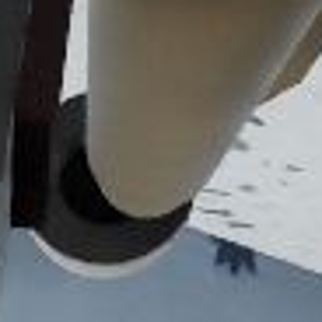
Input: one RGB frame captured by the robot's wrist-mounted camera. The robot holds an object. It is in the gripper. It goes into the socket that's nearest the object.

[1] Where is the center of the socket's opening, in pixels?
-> (108, 172)

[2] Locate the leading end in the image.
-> (144, 170)

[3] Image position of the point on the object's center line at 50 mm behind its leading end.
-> (167, 99)

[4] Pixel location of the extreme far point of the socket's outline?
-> (109, 124)

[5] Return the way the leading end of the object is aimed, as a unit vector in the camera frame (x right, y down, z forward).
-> [-0.14, 0.49, 0.86]

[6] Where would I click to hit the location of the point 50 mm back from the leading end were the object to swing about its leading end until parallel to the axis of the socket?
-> (151, 94)

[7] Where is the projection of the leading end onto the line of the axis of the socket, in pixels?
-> (107, 158)

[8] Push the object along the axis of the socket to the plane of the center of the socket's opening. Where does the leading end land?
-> (143, 183)

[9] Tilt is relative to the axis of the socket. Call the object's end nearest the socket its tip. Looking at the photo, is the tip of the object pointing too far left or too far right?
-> It's pointing too far left.

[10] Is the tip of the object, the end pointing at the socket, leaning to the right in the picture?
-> No

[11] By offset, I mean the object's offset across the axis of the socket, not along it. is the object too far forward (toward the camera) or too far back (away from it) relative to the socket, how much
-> too far forward, 2.7 mm

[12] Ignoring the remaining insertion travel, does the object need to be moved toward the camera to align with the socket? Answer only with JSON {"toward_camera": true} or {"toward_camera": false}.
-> {"toward_camera": false}

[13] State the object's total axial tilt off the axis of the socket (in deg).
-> 4°
